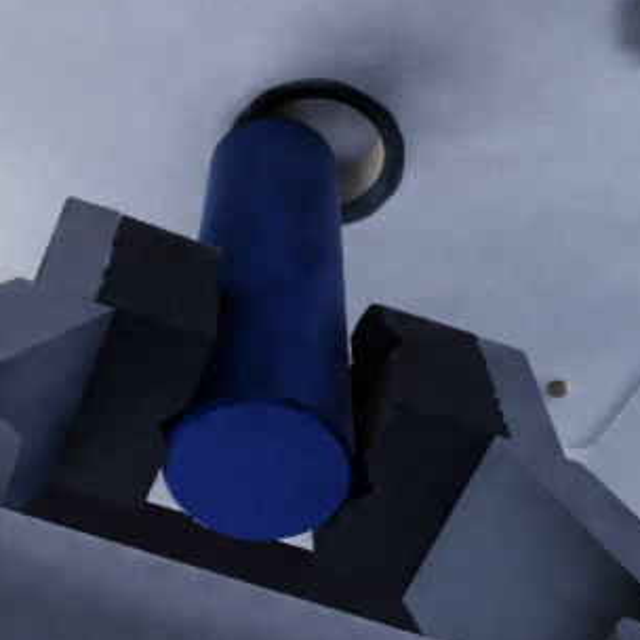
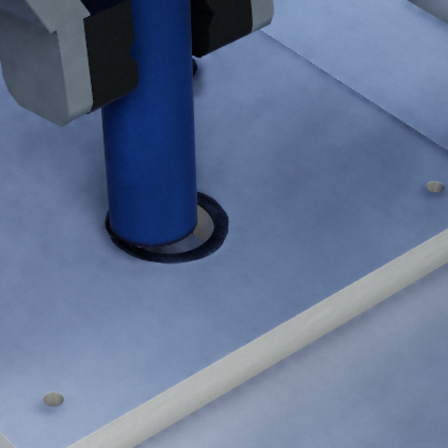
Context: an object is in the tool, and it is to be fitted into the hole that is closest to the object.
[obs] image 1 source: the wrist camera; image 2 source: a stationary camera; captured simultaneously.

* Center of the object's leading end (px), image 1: (273, 172)
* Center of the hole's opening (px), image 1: (315, 157)
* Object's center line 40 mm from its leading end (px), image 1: (262, 396)
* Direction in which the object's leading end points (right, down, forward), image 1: [0.04, -0.43, 0.90]
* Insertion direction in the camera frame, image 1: [0.06, -0.50, 0.86]
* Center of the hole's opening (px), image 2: (166, 223)
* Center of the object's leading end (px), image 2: (153, 223)
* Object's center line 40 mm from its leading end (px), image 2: (142, 22)
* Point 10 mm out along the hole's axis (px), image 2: (168, 179)
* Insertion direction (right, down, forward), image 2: [-0.02, 0.71, 0.71]
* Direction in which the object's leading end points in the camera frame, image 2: [0.05, 0.74, 0.67]
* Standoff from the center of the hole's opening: 3.5 mm
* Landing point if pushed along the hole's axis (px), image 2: (153, 238)
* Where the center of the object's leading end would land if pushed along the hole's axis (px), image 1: (274, 156)
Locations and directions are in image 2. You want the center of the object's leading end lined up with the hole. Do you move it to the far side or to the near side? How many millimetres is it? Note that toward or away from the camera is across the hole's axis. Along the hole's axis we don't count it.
Far side, 4.5 mm
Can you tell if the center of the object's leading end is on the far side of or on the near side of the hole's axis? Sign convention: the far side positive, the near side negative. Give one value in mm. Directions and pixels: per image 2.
-4.5
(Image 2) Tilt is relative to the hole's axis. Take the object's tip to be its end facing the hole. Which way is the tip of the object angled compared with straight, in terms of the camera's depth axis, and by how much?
Toward the camera, 3.1°
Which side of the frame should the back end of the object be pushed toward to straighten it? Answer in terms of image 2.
Right
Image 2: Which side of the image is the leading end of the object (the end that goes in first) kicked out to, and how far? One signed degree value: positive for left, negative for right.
-3.9°
